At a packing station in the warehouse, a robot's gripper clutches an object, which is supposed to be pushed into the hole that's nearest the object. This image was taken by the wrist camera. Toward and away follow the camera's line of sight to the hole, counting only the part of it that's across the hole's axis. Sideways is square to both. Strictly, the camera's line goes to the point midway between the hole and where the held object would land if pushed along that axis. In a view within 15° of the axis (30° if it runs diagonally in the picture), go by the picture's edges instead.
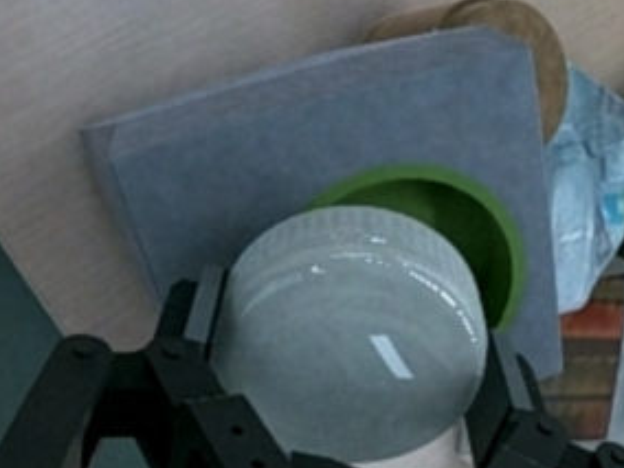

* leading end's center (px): [350, 319]
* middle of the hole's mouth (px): [398, 294]
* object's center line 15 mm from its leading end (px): [350, 353]
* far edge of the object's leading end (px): [396, 407]
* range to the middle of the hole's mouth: 23.6 cm
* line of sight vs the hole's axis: 33 degrees
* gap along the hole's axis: 20 mm
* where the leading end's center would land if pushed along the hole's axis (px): [336, 285]
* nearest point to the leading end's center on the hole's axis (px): [416, 328]
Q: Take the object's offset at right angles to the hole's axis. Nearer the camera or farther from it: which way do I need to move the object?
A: Farther from it.
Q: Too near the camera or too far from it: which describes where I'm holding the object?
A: Too near the camera.
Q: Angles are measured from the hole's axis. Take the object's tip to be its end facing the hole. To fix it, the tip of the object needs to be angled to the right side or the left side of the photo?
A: It needs to be angled to the left side.
